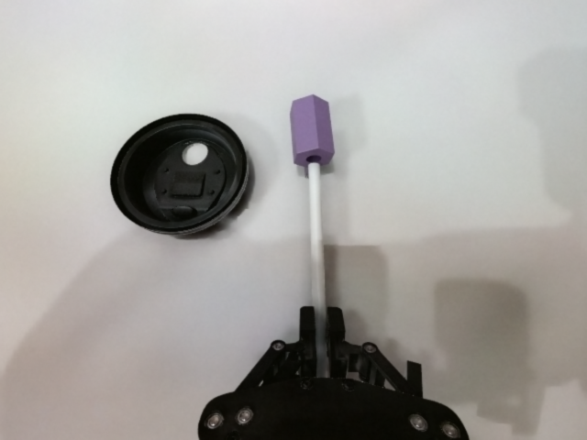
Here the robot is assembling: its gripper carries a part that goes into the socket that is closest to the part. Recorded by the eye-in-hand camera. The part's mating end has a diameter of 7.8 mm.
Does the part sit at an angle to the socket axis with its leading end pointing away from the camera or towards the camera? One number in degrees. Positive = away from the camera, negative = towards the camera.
1.2
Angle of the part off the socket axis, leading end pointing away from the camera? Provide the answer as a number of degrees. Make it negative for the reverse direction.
1.2
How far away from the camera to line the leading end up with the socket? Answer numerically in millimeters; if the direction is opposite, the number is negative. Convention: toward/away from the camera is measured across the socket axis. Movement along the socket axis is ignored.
-7.2
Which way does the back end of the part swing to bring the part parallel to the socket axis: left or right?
right
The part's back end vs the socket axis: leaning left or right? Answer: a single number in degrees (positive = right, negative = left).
-3.9
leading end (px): (314, 165)
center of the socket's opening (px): (313, 159)
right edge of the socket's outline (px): (321, 158)
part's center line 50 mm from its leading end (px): (315, 239)
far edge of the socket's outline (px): (314, 162)
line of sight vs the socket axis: 62.8°
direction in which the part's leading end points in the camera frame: [0.00, -0.96, 0.29]
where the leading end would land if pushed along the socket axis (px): (313, 164)
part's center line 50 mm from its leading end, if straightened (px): (321, 239)
